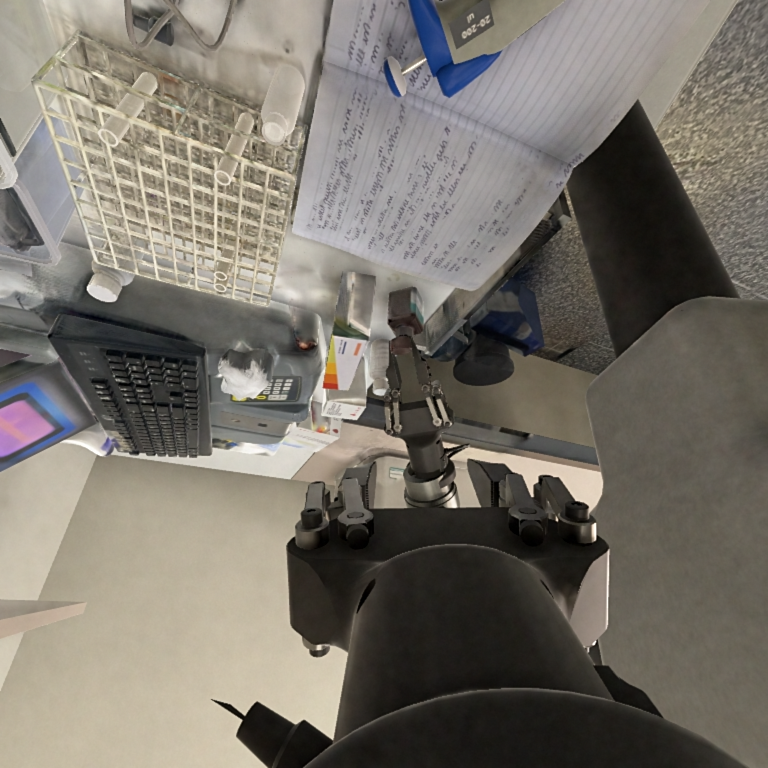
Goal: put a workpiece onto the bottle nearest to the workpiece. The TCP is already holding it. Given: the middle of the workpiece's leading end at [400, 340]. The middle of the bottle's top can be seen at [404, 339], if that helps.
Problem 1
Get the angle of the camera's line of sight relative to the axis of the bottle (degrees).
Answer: 55 degrees
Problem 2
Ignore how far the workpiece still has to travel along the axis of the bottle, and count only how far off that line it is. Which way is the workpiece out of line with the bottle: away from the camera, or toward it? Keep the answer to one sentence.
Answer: It is out of line toward the camera.
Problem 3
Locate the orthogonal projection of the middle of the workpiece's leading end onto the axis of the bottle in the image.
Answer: [404, 342]
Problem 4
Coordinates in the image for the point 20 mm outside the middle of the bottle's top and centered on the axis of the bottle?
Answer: [404, 352]
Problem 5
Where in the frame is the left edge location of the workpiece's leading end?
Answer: [389, 341]
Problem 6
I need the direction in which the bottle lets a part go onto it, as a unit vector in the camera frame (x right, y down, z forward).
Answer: [0.04, -0.88, 0.47]
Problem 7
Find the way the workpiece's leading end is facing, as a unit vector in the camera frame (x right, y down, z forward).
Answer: [-0.08, -0.96, 0.26]
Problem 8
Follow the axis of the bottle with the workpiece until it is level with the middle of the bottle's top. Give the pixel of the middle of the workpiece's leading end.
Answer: [401, 337]
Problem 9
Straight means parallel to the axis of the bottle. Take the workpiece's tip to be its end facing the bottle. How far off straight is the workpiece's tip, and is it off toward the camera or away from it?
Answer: 13°, toward the camera
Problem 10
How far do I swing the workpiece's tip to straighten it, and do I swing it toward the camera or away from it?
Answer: 13°, away from the camera
